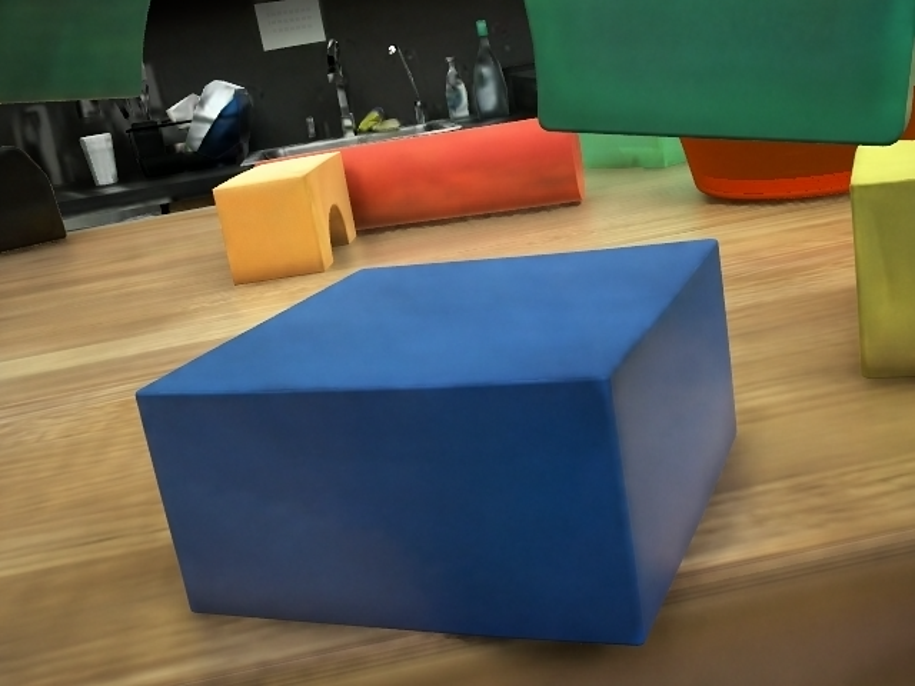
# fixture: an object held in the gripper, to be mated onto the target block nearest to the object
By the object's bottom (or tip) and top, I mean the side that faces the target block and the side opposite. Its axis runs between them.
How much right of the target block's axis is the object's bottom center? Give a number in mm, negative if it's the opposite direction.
-17.4
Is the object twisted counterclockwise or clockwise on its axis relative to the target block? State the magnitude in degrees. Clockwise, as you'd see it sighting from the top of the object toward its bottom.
0.0°
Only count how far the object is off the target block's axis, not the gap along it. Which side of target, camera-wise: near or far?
Near.
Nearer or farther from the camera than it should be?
nearer
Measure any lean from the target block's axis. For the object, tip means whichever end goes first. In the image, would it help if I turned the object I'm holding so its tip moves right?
Yes
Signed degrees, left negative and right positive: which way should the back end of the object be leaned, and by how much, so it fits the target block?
-10.5°
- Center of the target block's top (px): [452, 308]
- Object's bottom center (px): [294, 110]
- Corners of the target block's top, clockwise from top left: [124, 393], [360, 266], [723, 237], [612, 380]
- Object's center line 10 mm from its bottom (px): [292, 32]
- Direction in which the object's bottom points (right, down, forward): [-0.02, 0.97, 0.25]
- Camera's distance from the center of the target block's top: 18.1 cm
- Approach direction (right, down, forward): [0.17, 0.95, 0.27]
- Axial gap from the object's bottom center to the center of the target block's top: 36.7 mm
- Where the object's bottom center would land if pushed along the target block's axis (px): [347, 372]
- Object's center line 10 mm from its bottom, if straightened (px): [278, 33]
